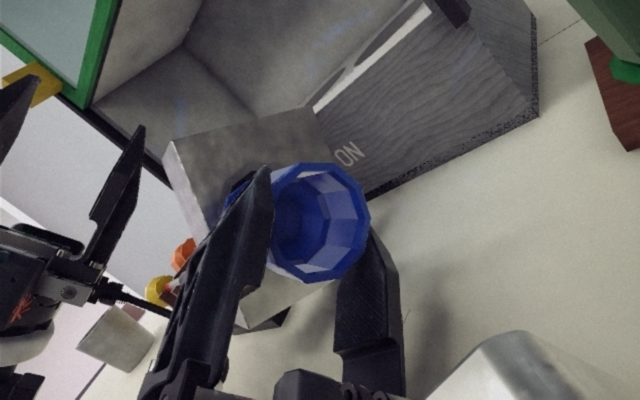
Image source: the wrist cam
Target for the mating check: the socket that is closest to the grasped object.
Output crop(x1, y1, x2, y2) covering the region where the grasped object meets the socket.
crop(180, 150, 350, 320)
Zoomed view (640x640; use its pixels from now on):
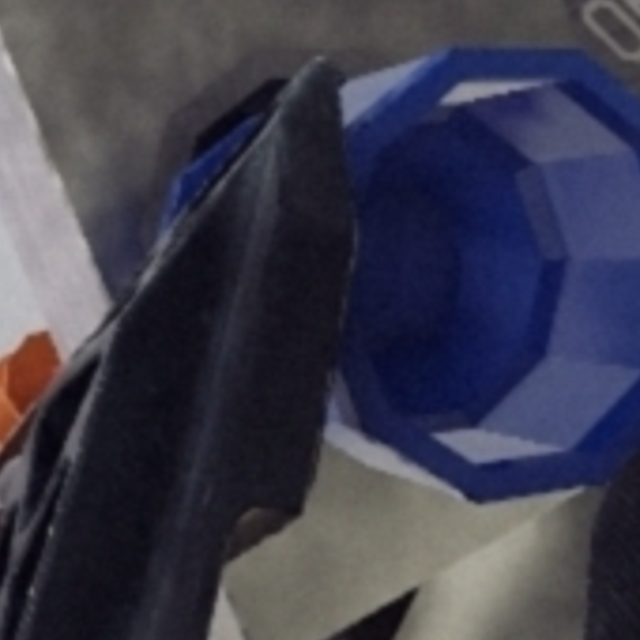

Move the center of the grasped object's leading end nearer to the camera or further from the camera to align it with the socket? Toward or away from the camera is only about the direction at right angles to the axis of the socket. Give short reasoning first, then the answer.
Leading end at (305, 267), socket at (329, 224)
Gap along the axis ≈ 4.6 mm
Pushed straight in, it lands at (294, 271)
Its miss has a component of 48.0 px nearer to the camera
Scale that way ≈ 6.59 px/mm
Offset = 48.0 / 6.59 = 7.3 mm
Answer: Further

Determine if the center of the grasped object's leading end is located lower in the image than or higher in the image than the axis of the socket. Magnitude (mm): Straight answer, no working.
Lower, 4.7 mm

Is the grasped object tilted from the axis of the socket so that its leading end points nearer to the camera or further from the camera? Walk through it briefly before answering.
If it were straight, the grasped object would be seen about 21° from end-on
It's seen about 20° from end-on
Its tail end leans 21 - 20 = 1° nearer to the camera, so its leading end points further from the camera
Answer: Further

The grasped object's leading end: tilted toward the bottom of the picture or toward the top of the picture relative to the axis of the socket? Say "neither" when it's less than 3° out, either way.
Up

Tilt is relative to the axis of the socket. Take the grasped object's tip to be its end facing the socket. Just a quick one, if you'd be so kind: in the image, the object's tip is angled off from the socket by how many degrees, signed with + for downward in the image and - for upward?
-6°

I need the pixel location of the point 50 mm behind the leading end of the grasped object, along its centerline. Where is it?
(468, 269)

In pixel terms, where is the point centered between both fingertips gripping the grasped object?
(511, 180)

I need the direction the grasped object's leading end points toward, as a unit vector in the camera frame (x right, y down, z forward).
[-0.49, 0.05, 0.87]

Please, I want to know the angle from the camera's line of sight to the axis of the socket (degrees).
23°

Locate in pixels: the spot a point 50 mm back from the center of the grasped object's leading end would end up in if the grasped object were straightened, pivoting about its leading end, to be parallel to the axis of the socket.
(467, 216)
